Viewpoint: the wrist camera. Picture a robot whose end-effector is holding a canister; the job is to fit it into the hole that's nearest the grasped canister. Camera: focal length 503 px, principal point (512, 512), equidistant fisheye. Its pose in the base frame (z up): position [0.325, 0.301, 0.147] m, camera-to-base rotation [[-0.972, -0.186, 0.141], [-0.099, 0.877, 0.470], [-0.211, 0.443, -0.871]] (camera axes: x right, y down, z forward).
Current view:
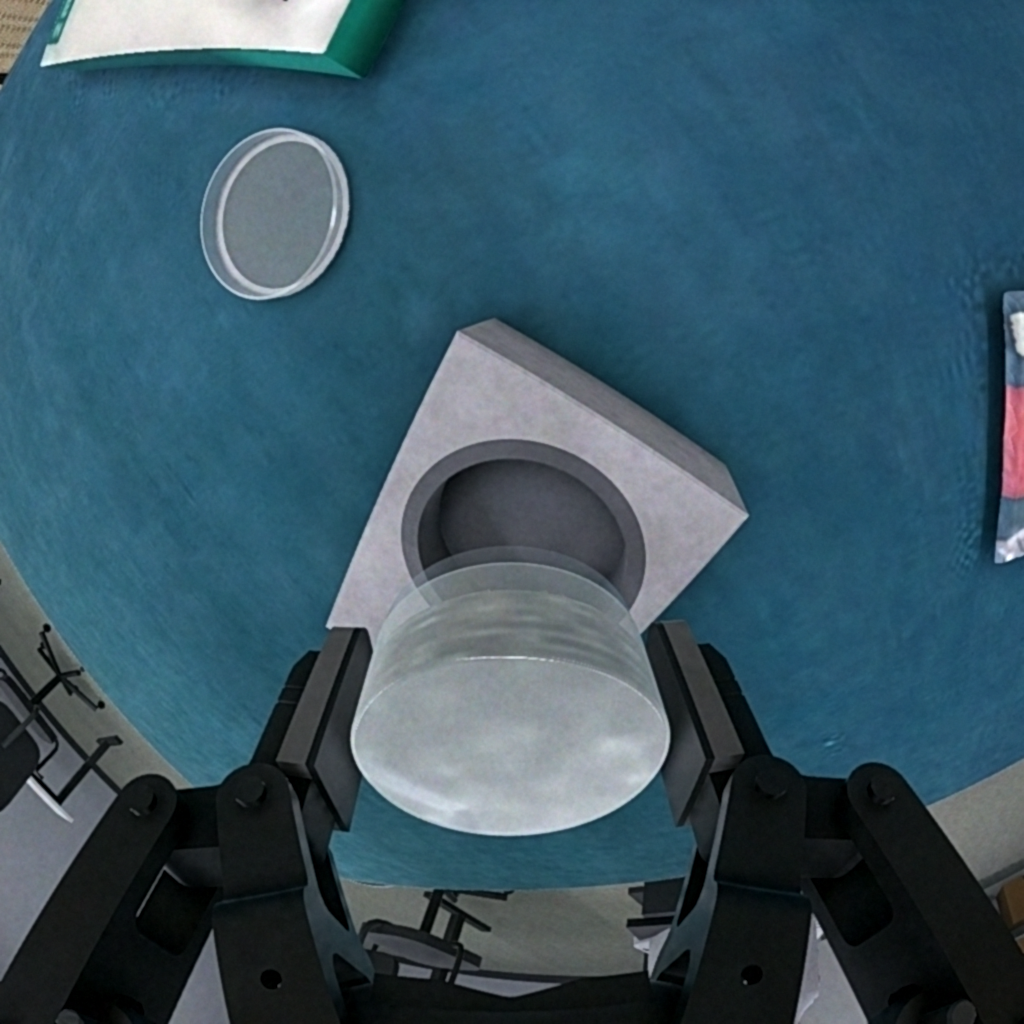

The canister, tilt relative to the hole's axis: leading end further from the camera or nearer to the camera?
Further

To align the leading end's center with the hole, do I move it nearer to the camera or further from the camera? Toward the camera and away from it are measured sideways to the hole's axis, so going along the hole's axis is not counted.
Nearer

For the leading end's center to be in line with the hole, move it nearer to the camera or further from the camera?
Nearer

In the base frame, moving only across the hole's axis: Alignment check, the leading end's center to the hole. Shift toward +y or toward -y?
-y

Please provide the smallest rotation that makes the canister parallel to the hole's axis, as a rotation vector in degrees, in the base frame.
[-1, 13, 0]

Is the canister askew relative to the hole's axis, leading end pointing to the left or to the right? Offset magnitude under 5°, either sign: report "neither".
Left

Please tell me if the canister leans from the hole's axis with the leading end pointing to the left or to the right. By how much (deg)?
13° left

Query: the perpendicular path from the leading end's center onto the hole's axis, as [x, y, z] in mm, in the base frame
[4.9, -4.0, 0.0]

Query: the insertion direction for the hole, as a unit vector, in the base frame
[0.00, 0.00, -1.00]
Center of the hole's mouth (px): (518, 559)
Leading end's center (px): (509, 653)
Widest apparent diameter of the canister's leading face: 251 px
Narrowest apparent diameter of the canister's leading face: 184 px
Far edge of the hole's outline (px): (493, 634)
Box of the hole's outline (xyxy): [417, 458, 626, 641]
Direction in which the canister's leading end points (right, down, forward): [-0.01, -0.45, 0.89]
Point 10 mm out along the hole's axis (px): (510, 580)
